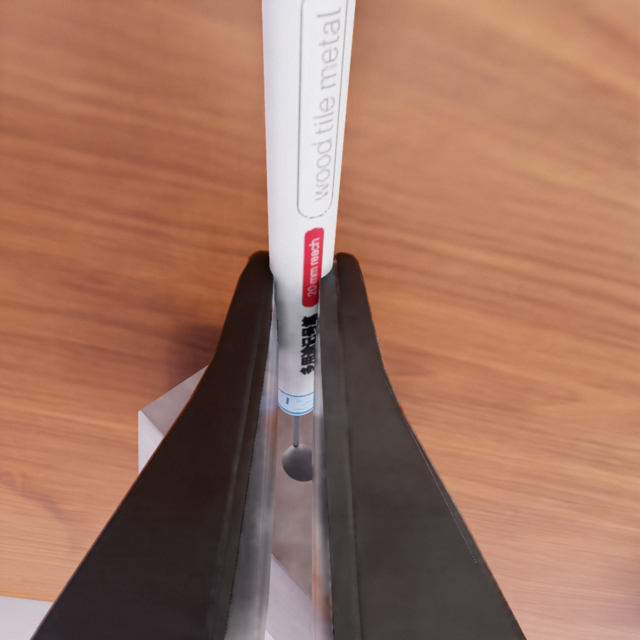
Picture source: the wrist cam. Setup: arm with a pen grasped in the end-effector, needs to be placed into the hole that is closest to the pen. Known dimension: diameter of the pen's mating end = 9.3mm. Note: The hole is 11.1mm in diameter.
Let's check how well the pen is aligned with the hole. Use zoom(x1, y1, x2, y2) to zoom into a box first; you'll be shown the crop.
zoom(210, 350, 370, 510)
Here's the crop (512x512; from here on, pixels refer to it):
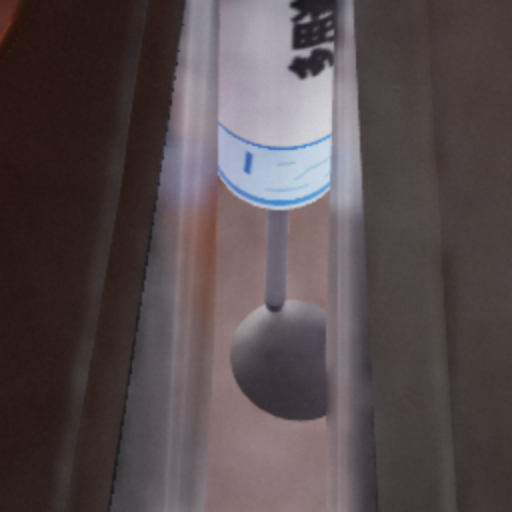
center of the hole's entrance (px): (295, 359)
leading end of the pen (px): (275, 307)
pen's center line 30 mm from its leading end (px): (280, 103)
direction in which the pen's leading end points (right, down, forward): [-0.04, 0.61, 0.79]
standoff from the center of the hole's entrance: 14.1 mm
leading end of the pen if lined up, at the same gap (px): (327, 280)
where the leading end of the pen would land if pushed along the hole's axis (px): (245, 386)
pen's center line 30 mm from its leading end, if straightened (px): (353, 102)

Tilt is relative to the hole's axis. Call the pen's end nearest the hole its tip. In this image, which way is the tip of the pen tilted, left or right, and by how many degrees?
Right, 9 degrees

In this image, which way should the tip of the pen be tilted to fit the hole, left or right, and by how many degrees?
Left, 9 degrees

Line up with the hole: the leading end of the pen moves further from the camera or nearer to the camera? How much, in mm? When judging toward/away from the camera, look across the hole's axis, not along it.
further, 4.0 mm

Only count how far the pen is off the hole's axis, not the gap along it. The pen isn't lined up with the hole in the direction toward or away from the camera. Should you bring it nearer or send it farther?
Farther

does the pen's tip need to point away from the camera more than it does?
no

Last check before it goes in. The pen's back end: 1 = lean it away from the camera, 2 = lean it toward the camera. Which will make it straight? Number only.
1
